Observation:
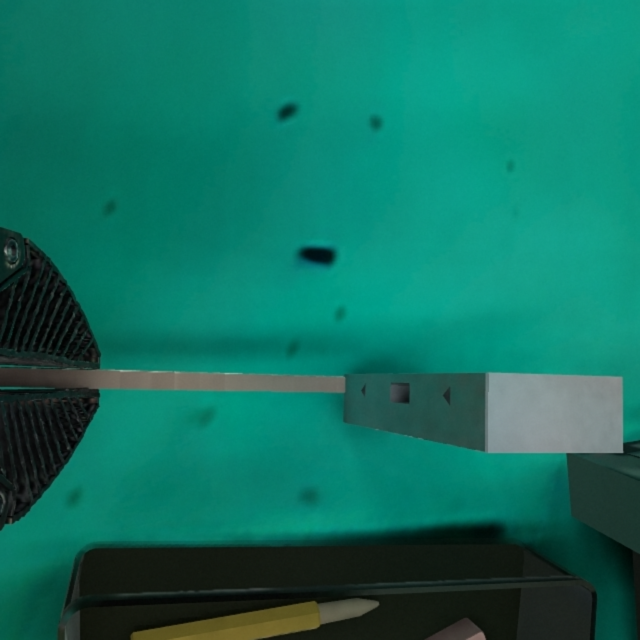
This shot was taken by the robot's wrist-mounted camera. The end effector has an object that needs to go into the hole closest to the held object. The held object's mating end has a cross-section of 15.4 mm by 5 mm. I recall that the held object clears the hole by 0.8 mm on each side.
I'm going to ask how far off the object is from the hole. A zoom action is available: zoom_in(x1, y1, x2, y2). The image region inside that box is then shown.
zoom_in(160, 190, 530, 560)
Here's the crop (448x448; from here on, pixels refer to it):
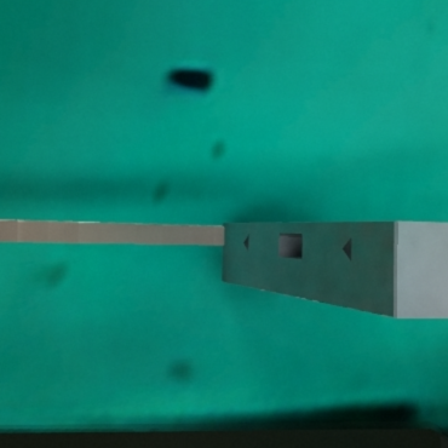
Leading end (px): (212, 235)
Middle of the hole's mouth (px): (290, 245)
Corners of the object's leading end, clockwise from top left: (198, 225), (226, 225), (226, 245), (198, 243)
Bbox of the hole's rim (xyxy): [278, 233, 302, 259]
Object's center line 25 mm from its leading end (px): (125, 233)
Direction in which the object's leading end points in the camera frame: [0.88, 0.06, 0.47]
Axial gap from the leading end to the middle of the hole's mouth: 23 mm
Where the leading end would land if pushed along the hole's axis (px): (293, 237)

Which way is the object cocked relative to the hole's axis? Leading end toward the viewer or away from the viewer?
Away

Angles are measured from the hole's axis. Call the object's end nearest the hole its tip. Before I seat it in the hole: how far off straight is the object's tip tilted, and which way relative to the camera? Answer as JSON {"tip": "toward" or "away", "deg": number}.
{"tip": "away", "deg": 13.1}

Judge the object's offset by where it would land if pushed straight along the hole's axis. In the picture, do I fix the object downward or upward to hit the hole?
Fix it downward in the picture.

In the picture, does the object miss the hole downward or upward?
It misses upward in the picture.

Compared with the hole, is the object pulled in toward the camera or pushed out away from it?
Pulled in
